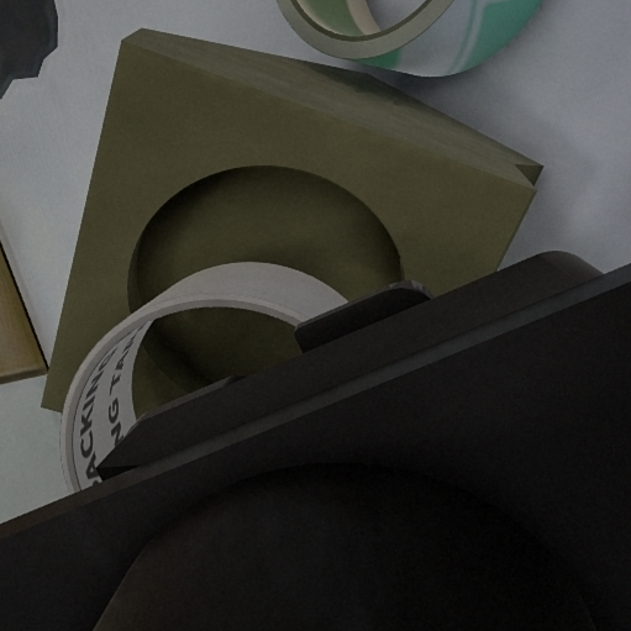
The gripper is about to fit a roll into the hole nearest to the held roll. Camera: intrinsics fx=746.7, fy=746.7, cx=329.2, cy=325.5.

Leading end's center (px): (254, 396)
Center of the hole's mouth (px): (267, 301)
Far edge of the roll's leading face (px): (238, 517)
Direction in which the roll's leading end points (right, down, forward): [0.06, -0.24, 0.97]
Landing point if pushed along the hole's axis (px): (256, 376)

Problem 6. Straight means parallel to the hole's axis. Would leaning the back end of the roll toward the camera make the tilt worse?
Yes

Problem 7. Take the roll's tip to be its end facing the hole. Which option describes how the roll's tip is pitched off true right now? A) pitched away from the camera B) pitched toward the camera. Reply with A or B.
A

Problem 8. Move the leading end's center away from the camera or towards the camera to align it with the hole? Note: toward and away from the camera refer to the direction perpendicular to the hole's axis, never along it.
Towards

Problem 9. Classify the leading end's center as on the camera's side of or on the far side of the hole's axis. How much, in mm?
26.9 mm to the far side
